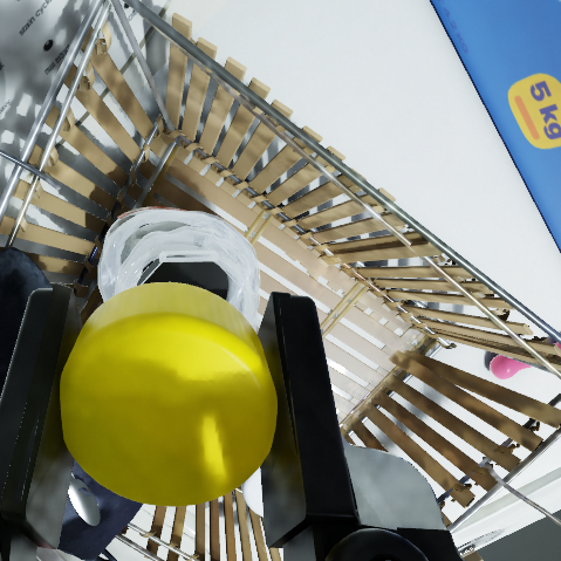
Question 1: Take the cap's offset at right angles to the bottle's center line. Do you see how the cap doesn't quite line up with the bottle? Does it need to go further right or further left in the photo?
It needs to go further right.

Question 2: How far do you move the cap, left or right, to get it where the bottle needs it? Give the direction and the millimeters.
4 mm right

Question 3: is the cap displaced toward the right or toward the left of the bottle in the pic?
toward the left

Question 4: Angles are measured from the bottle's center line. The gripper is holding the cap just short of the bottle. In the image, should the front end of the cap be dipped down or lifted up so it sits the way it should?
down

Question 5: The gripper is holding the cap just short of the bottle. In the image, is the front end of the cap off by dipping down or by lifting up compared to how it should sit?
up

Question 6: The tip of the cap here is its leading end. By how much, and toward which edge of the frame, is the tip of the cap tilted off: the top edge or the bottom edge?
8° toward the top edge

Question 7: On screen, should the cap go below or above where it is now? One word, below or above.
above
